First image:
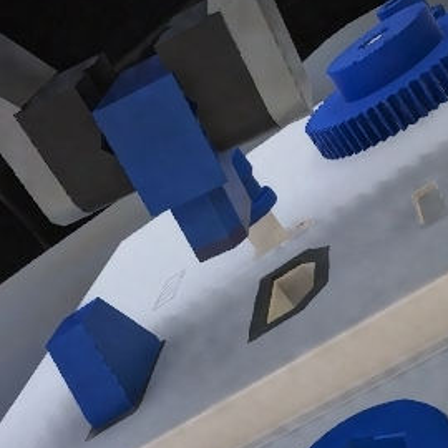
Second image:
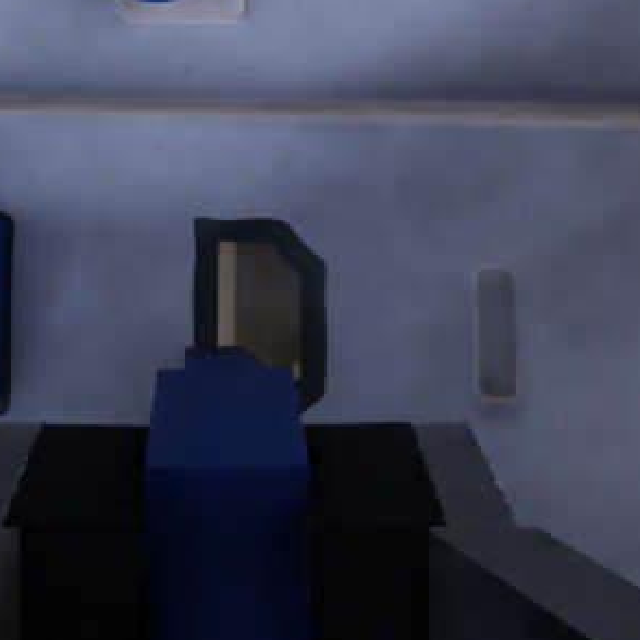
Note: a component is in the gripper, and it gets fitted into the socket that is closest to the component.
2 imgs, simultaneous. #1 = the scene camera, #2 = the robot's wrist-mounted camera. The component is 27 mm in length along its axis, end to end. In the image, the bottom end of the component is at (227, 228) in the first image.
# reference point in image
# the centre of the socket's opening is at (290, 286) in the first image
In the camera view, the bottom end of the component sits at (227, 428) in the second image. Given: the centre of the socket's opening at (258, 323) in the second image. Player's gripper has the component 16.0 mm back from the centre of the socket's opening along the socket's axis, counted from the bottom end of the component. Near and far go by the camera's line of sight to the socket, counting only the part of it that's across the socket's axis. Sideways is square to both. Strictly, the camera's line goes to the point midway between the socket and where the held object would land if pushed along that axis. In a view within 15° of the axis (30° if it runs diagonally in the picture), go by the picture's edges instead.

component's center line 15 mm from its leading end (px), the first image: (181, 145)
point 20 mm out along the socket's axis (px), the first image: (219, 194)
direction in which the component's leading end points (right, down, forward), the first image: [0.43, 0.78, 0.46]
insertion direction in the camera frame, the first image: [0.59, 0.75, 0.31]
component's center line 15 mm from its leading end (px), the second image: (227, 516)
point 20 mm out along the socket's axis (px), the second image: (223, 380)
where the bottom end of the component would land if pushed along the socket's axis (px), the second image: (255, 375)
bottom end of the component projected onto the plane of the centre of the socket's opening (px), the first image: (286, 303)

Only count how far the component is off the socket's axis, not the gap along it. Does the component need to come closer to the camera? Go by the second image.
Yes.

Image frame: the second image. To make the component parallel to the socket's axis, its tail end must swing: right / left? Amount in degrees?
13° left

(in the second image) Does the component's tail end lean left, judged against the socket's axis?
no
